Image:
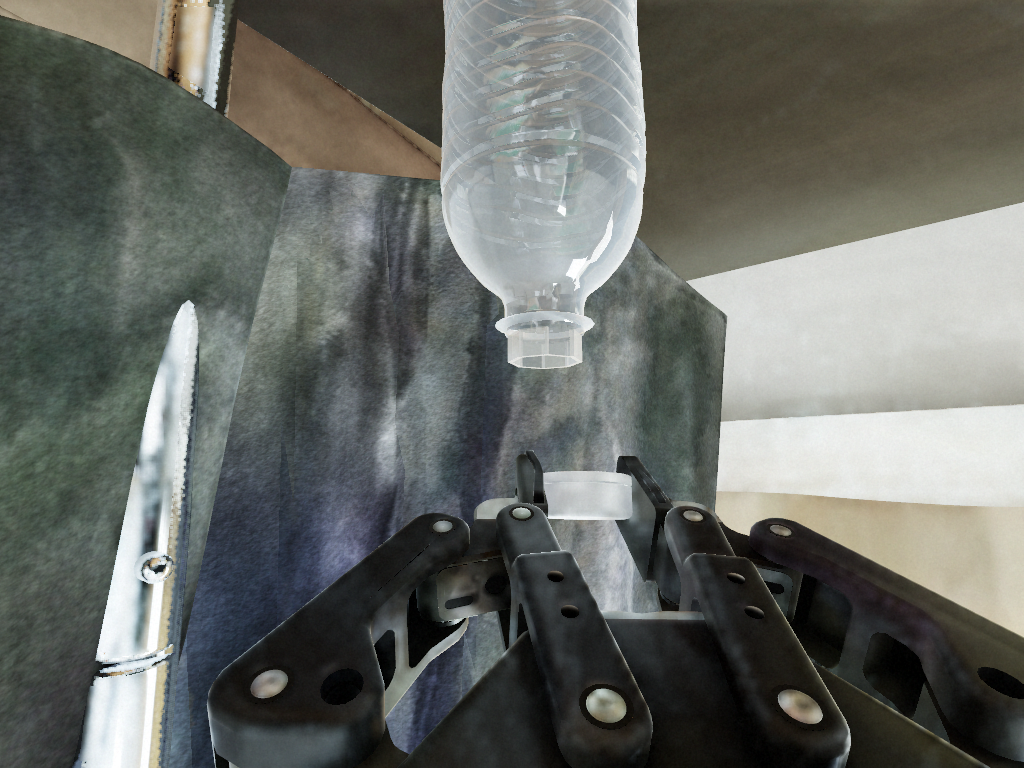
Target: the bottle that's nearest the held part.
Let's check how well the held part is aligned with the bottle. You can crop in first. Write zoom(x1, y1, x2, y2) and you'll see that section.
zoom(460, 320, 690, 550)
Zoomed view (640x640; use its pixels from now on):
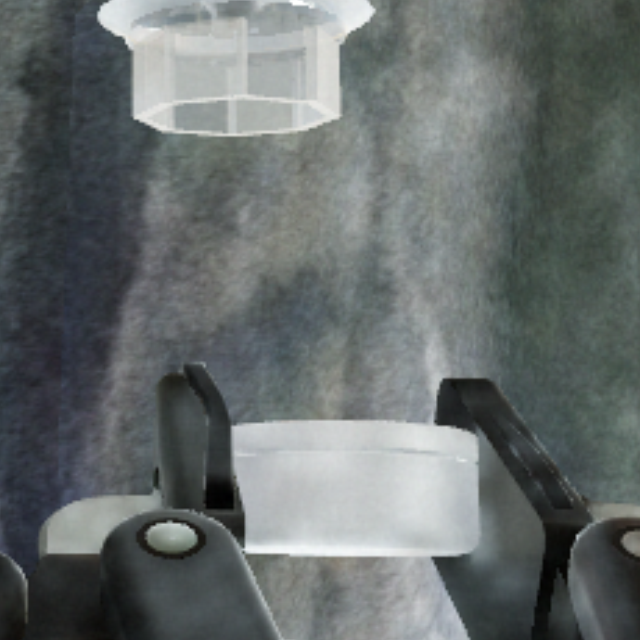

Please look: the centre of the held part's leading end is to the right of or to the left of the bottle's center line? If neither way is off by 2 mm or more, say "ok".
right

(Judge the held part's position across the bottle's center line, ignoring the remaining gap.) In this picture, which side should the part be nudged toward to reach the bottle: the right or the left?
It should be nudged toward the left.

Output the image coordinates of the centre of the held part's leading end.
(341, 435)

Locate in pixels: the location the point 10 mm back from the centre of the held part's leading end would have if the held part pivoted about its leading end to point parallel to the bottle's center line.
(343, 530)

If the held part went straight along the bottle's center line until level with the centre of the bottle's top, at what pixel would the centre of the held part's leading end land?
(333, 114)

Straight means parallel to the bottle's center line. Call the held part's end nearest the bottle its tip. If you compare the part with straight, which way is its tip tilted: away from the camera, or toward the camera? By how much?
Away from the camera, 7 degrees

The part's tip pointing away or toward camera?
away

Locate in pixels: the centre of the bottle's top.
(237, 117)

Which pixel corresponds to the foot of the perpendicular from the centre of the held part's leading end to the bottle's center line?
(242, 435)

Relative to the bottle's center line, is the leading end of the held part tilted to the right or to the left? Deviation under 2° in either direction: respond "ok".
ok

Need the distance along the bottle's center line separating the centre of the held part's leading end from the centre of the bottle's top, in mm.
35
